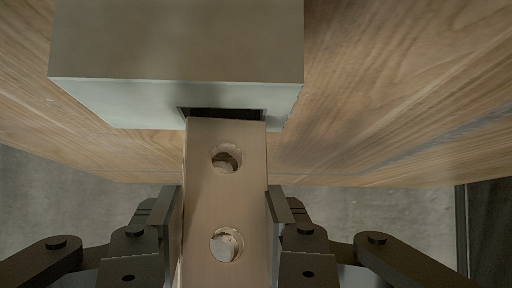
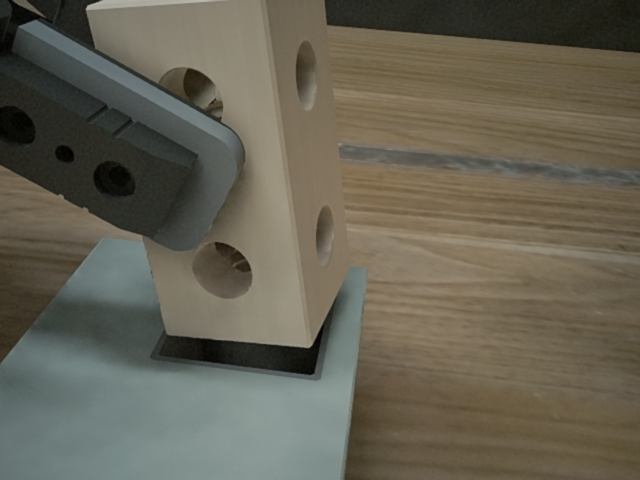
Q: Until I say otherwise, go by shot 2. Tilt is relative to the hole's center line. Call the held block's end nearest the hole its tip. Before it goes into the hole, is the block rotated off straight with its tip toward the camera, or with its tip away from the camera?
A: It's rotated with its tip toward the camera.
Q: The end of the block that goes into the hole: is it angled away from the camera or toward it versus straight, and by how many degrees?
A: Toward the camera, 4°
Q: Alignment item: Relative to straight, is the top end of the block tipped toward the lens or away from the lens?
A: The top end is tipped 4° away from the lens.
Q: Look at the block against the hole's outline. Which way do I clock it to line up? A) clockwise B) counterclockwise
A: B
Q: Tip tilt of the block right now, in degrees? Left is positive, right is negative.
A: -9°
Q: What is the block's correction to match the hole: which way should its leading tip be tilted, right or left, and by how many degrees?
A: Left, 9 degrees
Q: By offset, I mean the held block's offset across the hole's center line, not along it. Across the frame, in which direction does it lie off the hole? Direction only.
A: right
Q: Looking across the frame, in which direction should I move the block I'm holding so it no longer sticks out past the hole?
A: To the left.
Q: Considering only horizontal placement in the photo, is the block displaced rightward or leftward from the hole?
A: It's displaced rightward.
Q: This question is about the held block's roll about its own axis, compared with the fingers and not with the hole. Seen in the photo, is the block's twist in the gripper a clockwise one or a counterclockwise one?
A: It's a clockwise twist.
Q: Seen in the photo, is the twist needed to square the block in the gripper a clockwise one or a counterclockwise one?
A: It's a counterclockwise twist.
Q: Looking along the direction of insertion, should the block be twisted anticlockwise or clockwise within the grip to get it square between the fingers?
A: anticlockwise
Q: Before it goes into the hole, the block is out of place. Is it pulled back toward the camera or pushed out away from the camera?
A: Pulled back
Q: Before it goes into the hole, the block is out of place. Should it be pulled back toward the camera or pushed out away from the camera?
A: Pushed out
